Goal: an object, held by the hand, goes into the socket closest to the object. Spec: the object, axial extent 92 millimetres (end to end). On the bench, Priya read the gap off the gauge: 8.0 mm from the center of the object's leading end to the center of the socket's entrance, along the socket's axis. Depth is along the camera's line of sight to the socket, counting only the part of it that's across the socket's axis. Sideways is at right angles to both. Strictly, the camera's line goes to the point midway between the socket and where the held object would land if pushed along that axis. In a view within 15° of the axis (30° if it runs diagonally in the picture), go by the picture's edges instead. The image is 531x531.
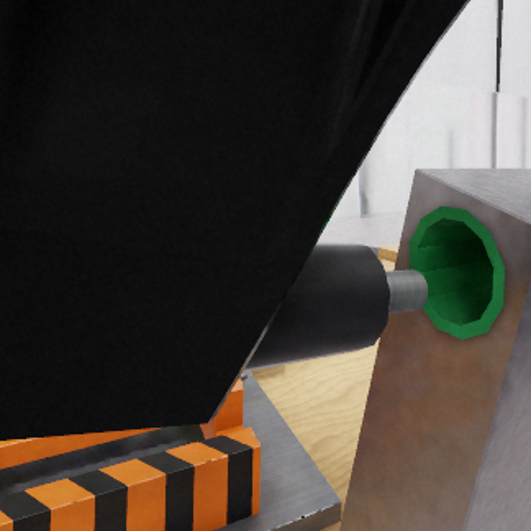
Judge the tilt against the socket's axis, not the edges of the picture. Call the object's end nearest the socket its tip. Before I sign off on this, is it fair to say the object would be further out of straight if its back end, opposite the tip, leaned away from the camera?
No
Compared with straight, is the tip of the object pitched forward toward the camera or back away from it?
The tip is pitched back away from the camera.
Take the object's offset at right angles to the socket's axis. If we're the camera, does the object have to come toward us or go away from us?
toward us
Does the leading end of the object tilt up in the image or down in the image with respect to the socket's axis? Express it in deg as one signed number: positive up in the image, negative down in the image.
-5
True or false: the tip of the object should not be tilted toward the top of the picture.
False
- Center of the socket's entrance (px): (451, 270)
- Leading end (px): (414, 289)
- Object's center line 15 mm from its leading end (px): (337, 296)
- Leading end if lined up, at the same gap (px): (415, 277)
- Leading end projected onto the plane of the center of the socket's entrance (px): (450, 282)
